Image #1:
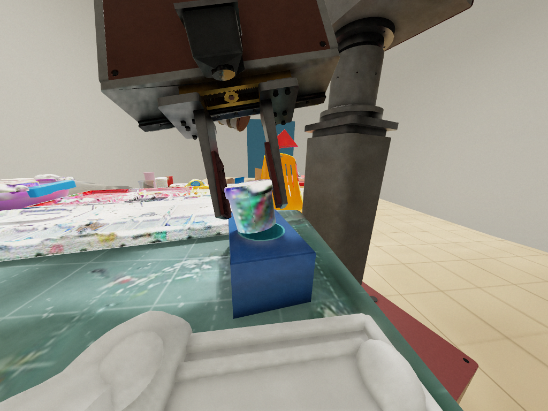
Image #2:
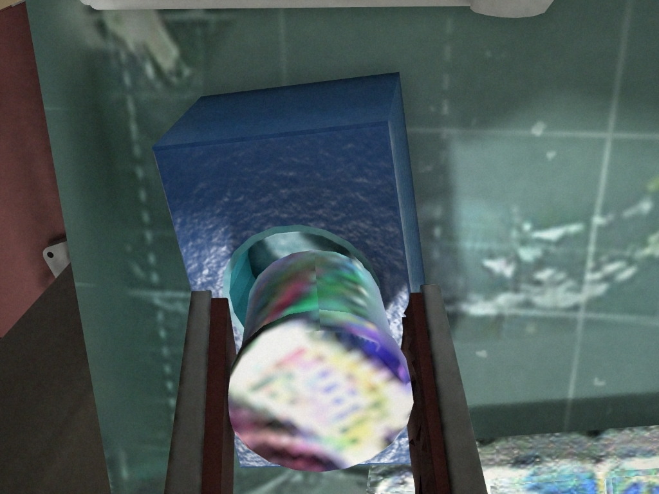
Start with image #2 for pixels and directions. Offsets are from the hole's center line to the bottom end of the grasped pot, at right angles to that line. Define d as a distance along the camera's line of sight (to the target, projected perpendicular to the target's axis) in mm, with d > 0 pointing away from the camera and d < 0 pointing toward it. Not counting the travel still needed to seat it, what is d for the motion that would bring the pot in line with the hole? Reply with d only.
1.3
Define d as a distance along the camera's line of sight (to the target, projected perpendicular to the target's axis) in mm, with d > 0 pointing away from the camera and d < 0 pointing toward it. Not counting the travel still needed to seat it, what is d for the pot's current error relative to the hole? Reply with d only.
-1.3
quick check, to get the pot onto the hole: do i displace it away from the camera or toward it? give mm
away from the camera, 1.3 mm
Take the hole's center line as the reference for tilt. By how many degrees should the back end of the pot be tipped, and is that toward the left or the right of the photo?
12°, toward the left.
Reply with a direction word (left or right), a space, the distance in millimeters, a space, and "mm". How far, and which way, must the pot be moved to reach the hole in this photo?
left 3.2 mm
